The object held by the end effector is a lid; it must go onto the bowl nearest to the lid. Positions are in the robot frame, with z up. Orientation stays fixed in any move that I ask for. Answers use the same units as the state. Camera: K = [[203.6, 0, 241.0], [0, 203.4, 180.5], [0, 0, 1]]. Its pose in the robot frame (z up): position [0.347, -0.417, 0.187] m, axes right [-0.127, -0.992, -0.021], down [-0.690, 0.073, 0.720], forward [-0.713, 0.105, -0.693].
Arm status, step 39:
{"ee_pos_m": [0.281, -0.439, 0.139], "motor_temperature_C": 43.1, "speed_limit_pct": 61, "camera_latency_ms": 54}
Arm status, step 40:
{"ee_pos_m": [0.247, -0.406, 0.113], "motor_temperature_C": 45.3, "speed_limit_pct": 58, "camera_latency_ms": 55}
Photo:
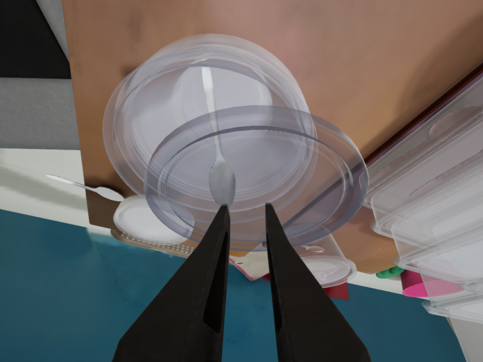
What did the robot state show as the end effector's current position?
[0.247, -0.406, 0.113]
